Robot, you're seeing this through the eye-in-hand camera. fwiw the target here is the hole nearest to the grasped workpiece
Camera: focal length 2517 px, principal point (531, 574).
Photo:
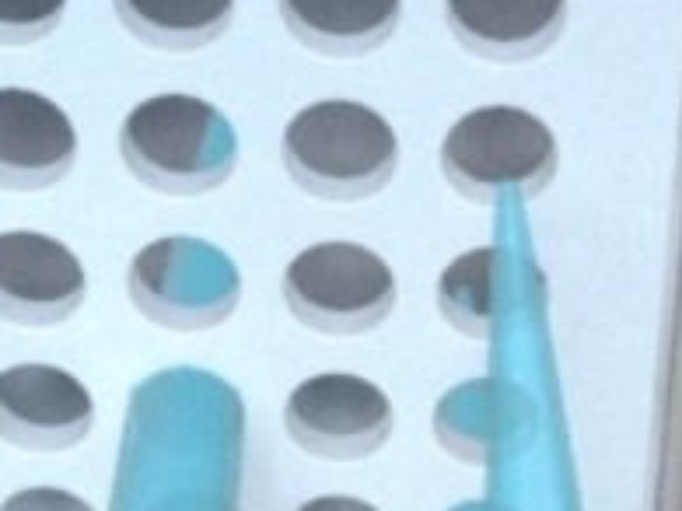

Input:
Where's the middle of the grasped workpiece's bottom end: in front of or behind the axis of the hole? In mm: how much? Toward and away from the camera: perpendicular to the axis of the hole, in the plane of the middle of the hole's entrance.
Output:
1.8 mm in front
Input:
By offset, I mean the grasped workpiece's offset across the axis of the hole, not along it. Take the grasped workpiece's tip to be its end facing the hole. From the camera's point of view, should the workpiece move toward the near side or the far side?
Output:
Toward the far side.
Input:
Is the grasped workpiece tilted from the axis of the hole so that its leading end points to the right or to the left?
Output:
left
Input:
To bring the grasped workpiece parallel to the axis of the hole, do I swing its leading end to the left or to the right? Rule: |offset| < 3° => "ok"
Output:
ok
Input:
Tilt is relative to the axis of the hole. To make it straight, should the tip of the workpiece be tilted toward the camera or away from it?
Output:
The tip should be tilted 15° away from the camera.
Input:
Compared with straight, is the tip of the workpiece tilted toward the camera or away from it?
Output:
The tip is tilted 15° toward the camera.
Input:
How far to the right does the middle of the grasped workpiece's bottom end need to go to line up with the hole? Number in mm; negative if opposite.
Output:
-0.5
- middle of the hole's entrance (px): (499, 159)
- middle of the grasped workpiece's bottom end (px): (507, 186)
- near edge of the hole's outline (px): (498, 107)
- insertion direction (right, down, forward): [-0.02, -0.60, 0.80]
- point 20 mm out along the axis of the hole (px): (502, 316)
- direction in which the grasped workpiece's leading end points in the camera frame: [-0.06, -0.78, 0.62]
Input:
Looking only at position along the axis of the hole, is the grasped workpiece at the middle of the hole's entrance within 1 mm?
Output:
no
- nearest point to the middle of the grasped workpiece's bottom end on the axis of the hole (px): (500, 211)
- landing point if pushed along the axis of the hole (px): (506, 135)
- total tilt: 15°
